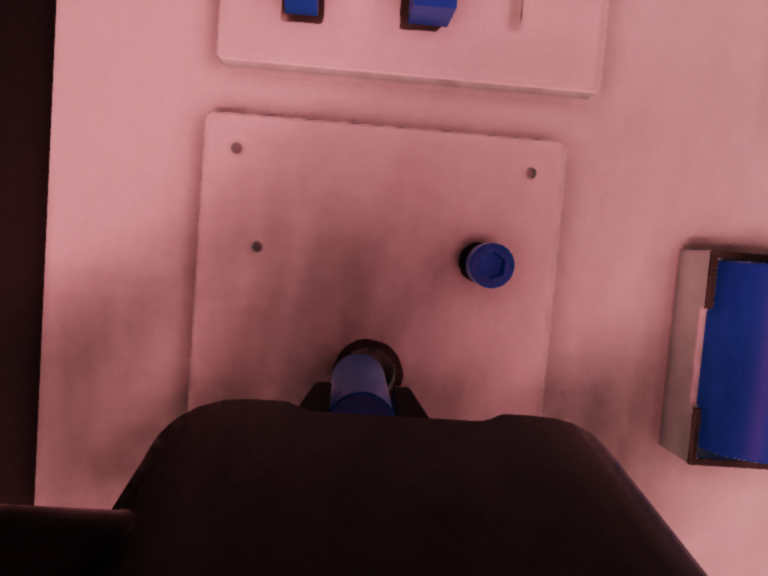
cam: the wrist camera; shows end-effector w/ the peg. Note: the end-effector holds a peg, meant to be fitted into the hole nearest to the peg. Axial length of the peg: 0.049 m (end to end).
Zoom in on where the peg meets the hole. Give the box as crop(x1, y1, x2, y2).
crop(280, 310, 430, 460)
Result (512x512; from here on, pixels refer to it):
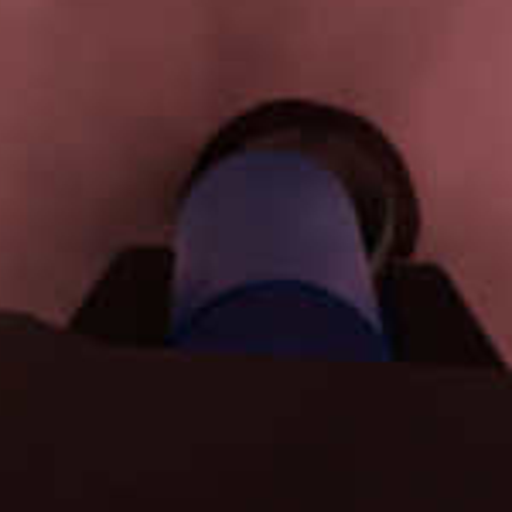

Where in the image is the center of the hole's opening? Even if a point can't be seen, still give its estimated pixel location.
[300, 220]

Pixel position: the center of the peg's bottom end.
[267, 234]

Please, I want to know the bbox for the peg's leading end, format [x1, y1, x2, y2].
[177, 146, 357, 322]

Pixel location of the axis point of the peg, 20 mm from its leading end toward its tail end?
[270, 289]

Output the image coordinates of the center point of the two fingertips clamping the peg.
[256, 303]

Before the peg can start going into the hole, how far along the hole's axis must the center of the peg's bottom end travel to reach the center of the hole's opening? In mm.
Hard to tell from nearly end-on: probably 0 to 19 mm. A side view would help.

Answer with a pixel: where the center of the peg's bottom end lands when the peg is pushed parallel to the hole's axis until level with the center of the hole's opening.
[266, 220]

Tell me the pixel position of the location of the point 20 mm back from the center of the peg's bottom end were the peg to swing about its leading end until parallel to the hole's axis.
[271, 285]

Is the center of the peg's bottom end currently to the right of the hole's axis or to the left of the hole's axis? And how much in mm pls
Left, 3.1 mm

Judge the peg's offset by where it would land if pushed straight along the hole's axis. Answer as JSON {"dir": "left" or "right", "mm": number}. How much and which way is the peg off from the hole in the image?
{"dir": "left", "mm": 3.1}

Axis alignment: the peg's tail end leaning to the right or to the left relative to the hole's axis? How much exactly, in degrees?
0 degrees

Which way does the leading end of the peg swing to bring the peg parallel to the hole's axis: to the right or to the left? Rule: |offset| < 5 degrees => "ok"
ok
